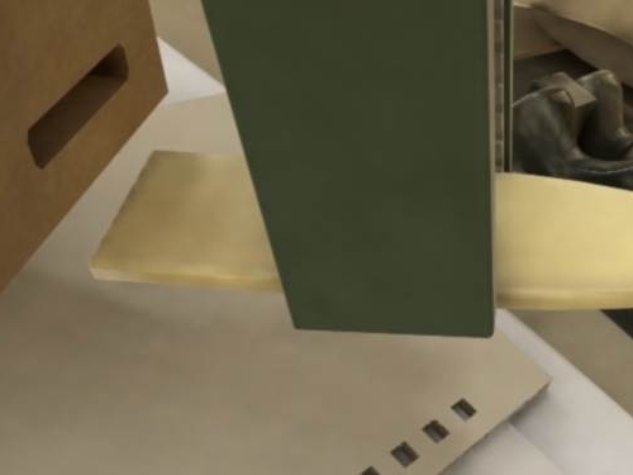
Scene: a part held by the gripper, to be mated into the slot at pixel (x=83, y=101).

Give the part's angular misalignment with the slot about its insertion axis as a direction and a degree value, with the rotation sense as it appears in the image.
anticlockwise 9.1 deg

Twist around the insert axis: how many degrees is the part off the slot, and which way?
9.1°, counterclockwise

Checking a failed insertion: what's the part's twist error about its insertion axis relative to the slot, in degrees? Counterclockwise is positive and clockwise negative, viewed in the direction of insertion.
9.1°

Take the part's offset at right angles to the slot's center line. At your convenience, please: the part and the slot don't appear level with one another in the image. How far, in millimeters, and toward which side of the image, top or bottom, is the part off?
Toward the bottom, 13 mm

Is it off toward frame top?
No

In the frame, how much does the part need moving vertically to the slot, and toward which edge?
13 mm, toward the top edge

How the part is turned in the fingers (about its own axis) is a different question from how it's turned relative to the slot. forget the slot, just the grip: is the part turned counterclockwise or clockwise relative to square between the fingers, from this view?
counterclockwise

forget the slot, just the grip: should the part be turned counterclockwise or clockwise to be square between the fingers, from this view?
clockwise

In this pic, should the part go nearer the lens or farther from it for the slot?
Nearer
